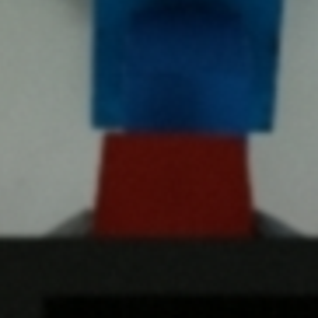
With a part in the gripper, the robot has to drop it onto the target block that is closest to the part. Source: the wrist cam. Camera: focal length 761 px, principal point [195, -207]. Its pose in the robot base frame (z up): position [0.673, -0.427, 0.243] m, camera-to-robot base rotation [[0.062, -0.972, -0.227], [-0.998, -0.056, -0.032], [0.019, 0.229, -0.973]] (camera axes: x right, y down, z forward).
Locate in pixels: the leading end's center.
[170, 189]
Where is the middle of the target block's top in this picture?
[186, 131]
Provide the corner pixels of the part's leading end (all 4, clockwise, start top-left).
[103, 129], [245, 133], [234, 246], [99, 243]
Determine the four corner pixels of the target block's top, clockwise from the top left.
[122, 73], [253, 75], [247, 187], [121, 186]
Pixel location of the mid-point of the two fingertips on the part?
[164, 229]
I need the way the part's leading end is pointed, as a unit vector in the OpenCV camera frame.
[-0.03, -0.29, 0.96]
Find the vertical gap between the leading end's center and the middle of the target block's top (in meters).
0.018
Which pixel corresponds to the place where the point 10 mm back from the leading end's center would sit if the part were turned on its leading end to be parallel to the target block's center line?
[170, 227]
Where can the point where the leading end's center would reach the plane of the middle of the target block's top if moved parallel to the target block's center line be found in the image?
[171, 130]
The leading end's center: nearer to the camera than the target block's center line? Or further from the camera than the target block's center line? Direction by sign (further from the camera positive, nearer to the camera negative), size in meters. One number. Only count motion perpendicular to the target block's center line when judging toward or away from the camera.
0.000
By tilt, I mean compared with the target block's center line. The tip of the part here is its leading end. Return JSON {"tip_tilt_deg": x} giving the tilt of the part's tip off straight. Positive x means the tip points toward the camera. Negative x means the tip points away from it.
{"tip_tilt_deg": 4}
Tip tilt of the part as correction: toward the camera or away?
As correction, the tip should be tilted 4° away from the camera.
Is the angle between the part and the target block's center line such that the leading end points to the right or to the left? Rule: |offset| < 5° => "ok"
ok
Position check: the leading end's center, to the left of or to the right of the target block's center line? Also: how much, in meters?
0.003 m left
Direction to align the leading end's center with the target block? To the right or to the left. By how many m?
0.003 m right
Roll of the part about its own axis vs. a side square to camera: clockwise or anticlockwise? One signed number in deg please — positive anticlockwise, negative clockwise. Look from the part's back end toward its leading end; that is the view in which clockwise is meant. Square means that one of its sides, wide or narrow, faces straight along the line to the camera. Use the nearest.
-3
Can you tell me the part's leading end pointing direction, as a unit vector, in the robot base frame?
[0.07, 0.01, -1.00]
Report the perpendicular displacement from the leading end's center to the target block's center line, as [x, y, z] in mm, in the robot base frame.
[-0.1, -3.4, 0.0]
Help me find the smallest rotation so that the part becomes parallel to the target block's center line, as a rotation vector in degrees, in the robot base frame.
[-1, 4, 0]
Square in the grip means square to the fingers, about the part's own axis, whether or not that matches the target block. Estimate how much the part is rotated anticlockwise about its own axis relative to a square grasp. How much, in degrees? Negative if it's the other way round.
-2
